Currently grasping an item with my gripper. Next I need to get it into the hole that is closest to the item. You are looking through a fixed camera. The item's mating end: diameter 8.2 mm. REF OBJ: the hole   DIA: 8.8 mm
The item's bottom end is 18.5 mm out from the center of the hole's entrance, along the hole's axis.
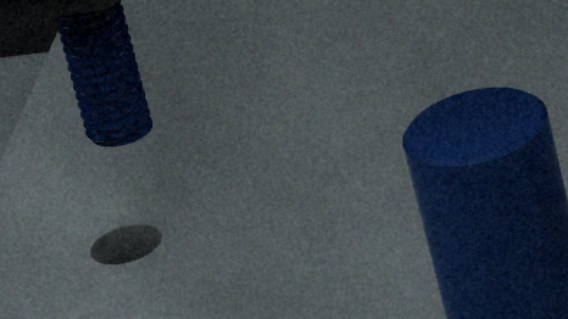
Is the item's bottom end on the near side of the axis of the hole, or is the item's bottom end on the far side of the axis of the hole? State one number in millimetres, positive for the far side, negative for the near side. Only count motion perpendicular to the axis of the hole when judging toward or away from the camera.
-6.4
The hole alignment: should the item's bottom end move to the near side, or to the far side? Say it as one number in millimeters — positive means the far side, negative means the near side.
6.4
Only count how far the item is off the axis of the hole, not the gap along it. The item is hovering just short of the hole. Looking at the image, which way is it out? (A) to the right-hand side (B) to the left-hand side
A
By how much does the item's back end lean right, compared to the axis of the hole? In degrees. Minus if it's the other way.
1
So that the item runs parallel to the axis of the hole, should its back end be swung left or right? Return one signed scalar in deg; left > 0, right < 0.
1
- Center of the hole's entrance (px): (125, 243)
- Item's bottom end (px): (120, 130)
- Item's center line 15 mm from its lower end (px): (89, 22)
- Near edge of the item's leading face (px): (124, 146)
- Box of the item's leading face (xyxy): [87, 113, 152, 148]
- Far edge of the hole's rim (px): (121, 226)
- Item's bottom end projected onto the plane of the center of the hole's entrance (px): (157, 260)
